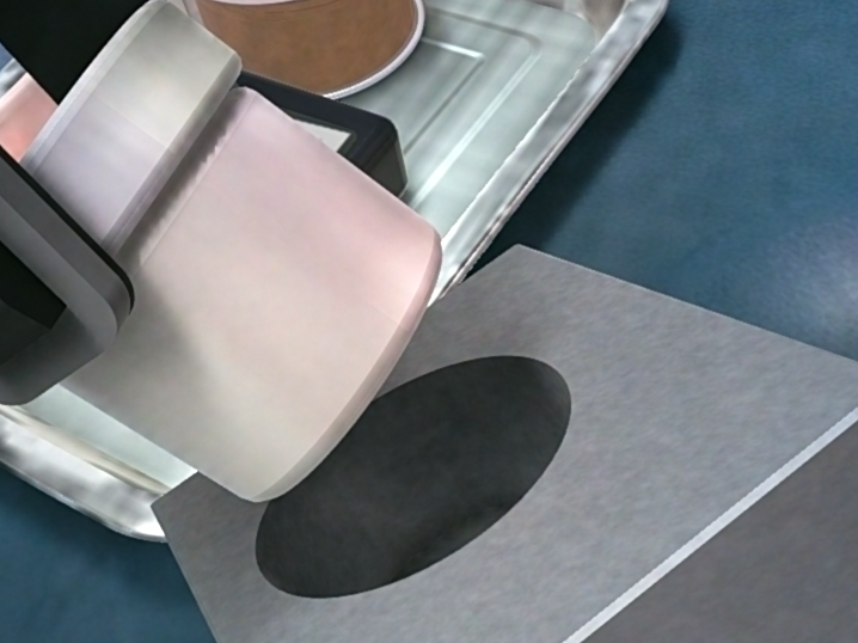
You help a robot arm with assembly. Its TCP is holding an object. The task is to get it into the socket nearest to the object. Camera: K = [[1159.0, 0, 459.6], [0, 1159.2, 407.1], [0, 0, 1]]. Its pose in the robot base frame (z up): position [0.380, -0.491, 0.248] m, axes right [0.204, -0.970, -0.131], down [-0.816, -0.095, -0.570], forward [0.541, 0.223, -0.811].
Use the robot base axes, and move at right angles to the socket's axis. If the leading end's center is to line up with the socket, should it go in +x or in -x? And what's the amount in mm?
-x, 2.4 mm
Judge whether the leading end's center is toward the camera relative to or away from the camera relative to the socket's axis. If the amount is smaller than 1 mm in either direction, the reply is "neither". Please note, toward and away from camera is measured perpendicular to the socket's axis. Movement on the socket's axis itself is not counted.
away
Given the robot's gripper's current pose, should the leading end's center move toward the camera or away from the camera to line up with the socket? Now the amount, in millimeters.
toward, 3.0 mm
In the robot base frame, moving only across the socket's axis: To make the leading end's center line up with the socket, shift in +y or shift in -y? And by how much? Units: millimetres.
-y, 1.2 mm
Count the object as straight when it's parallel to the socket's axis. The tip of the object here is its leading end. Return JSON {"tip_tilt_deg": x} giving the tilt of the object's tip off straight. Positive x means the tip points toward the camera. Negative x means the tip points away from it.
{"tip_tilt_deg": 9}
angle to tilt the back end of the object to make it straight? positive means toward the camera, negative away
+9°
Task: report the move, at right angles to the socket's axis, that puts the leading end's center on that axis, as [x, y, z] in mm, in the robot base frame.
[-2.4, -1.2, 1.4]
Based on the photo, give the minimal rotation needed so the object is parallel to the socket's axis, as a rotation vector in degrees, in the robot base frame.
[21, 5, -9]
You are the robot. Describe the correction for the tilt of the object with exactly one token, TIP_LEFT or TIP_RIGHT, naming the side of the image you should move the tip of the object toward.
TIP_LEFT
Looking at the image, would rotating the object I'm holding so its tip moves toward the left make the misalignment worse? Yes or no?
No
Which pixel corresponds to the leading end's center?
[349, 368]
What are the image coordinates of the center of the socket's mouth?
[408, 466]
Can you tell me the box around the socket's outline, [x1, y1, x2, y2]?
[255, 355, 570, 598]
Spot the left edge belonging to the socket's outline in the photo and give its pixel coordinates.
[257, 563]
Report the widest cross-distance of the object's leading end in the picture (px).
325 px
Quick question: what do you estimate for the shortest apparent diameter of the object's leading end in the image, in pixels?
73 px
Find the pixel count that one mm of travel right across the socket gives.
6.7
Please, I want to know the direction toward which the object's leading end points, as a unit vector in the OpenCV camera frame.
[0.78, 0.54, 0.32]
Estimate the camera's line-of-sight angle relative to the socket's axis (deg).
62°
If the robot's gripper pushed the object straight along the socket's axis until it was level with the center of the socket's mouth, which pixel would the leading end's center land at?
[405, 456]
